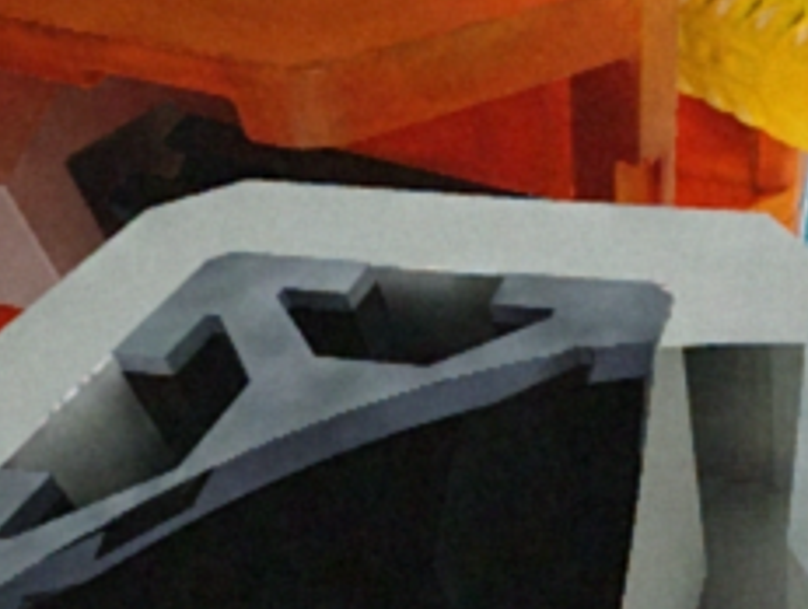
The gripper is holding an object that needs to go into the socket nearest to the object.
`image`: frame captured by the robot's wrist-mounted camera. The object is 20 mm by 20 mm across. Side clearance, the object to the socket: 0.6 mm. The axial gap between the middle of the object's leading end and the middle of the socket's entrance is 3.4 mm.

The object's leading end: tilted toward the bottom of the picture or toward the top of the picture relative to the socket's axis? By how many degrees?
up, 7.0°
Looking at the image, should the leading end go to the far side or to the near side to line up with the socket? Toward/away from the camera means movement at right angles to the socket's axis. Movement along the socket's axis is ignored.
near side
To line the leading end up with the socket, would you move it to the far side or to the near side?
near side
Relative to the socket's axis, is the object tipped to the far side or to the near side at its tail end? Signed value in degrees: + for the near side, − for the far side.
0.5
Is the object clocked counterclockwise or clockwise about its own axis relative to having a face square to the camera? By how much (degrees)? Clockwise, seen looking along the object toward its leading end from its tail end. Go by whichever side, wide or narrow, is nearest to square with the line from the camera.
clockwise, 28.2°
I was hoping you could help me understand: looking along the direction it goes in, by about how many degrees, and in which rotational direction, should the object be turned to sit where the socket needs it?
18.1° clockwise
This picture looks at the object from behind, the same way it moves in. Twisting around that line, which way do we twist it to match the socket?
Clockwise.
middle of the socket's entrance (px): [149, 186]
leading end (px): [185, 196]
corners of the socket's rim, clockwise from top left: [61, 159], [172, 97], [223, 209], [127, 277]
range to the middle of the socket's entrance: 18.1 cm
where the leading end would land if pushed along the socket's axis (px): [169, 194]
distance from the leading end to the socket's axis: 3.9 mm
